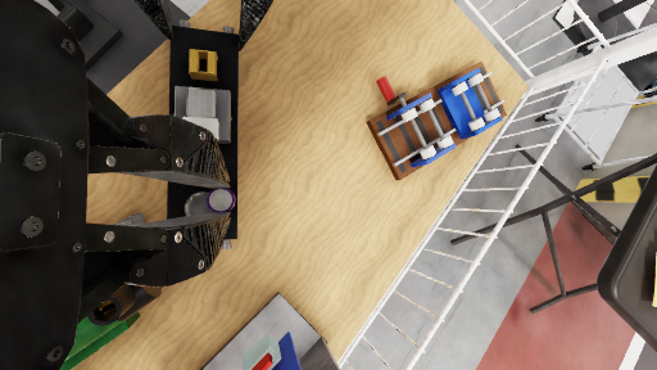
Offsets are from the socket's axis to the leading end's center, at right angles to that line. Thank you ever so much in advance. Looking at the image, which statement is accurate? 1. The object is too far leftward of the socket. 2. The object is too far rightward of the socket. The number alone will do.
2

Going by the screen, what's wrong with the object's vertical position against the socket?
It's high

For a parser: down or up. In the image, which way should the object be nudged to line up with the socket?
down
